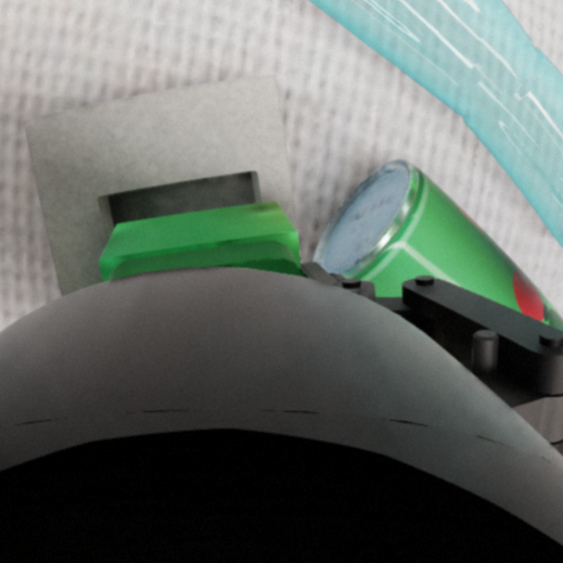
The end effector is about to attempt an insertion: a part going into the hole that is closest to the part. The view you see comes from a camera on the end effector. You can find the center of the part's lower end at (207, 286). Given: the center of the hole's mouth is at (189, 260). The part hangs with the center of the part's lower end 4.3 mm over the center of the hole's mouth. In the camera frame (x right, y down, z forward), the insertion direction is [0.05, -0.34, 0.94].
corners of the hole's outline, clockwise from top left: (97, 196), (257, 170), (276, 322), (127, 344)
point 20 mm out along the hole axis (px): (189, 273)
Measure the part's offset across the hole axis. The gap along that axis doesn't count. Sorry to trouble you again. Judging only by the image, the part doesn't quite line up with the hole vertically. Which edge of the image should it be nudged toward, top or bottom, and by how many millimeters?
Top, 10 mm
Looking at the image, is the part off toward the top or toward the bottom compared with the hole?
It's off toward the bottom of the image.
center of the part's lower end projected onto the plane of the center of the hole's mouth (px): (207, 283)
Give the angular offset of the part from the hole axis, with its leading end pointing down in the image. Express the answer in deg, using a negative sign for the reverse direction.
-6
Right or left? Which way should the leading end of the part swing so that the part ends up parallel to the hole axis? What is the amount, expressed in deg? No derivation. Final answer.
0 degrees
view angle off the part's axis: 23 degrees
